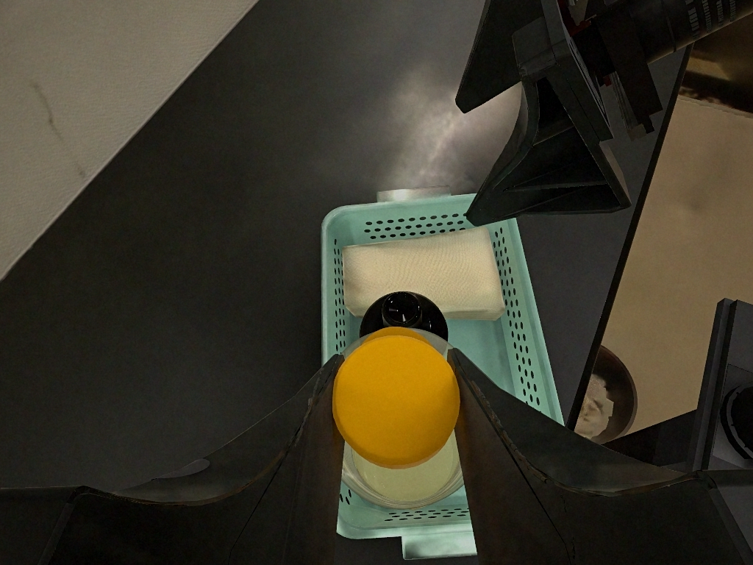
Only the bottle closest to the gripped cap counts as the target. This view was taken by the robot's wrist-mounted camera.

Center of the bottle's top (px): (394, 364)
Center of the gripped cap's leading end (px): (396, 406)
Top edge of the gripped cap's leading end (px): (395, 350)
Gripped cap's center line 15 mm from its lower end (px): (394, 395)
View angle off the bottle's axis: 16 deg
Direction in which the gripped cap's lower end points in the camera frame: [0.07, 0.44, 0.90]
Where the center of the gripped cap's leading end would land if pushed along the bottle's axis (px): (398, 418)
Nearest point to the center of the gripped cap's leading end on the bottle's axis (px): (392, 347)
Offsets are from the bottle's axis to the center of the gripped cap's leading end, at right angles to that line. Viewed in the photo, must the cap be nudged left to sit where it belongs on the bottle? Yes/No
Yes
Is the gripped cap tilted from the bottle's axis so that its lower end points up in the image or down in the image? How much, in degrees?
Up, 1 deg
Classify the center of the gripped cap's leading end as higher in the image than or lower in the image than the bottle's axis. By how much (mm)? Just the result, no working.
Lower, 18 mm
